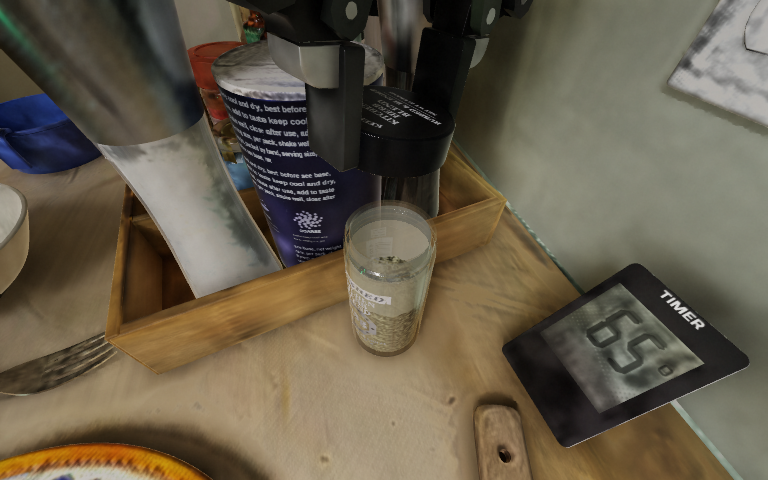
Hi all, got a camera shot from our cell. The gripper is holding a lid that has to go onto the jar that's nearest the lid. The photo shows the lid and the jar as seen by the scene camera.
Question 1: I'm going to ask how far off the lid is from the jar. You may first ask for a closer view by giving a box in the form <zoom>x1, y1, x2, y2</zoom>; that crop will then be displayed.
<zoom>290, 60, 550, 320</zoom>
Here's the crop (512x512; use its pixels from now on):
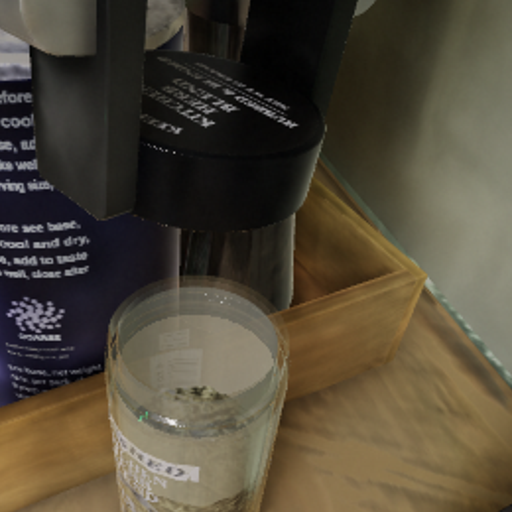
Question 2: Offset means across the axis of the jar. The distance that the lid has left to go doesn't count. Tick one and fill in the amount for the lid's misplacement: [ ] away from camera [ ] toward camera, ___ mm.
Away from camera, 10.3 mm
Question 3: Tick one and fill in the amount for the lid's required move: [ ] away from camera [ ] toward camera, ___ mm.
Toward camera, 10.3 mm
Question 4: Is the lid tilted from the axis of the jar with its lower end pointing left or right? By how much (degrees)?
8° left
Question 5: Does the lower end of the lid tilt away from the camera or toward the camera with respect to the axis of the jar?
toward
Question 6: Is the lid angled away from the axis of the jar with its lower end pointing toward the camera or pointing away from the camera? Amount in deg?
3° toward
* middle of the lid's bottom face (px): (191, 165)
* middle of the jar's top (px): (198, 333)
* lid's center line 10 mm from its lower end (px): (199, 118)
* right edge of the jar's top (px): (289, 336)
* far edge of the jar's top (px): (200, 274)
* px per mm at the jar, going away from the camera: 2.9
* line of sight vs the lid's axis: 63°
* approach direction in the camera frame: [-0.02, 0.68, 0.73]
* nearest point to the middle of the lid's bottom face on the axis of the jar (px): (205, 193)
